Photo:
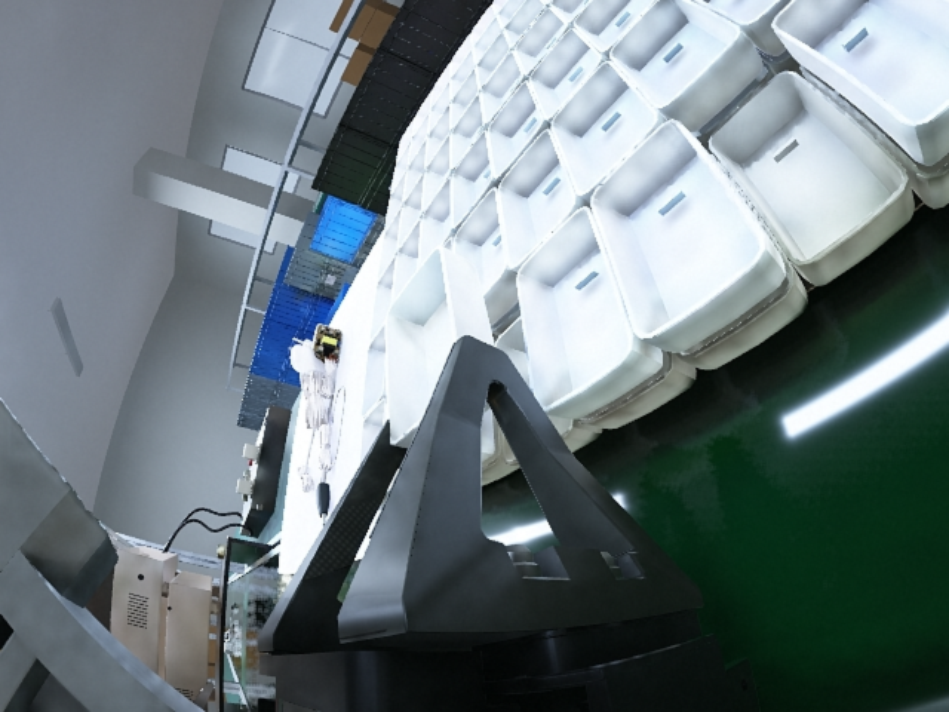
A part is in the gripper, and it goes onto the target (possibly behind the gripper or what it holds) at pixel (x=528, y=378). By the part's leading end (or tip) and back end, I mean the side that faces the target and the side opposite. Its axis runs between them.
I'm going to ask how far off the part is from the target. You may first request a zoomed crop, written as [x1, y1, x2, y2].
[290, 270, 660, 640]
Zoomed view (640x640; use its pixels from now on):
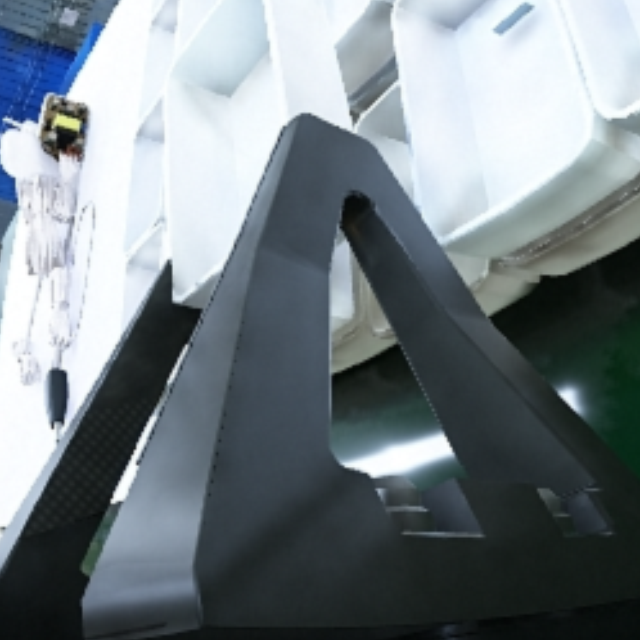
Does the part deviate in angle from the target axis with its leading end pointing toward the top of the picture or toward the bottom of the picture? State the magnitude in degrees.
Down, 1.8°
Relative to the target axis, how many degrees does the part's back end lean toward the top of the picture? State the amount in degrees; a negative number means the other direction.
1.8
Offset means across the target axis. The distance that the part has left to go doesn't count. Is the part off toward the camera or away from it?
toward
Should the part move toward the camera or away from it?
away
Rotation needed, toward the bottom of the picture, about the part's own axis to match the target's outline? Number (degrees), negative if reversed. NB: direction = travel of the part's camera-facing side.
8.1
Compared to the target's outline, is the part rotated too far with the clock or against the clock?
against
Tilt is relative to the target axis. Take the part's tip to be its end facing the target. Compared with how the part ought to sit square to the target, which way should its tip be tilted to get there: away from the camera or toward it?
Toward it
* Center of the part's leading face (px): [295, 148]
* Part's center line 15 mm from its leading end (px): [227, 124]
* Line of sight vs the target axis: 54.6°
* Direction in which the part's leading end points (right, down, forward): [0.80, 0.29, 0.53]
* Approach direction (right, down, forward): [0.84, 0.27, 0.47]
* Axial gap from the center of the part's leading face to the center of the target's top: 31.6 mm
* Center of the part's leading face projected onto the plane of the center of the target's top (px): [424, 189]
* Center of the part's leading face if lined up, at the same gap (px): [284, 147]
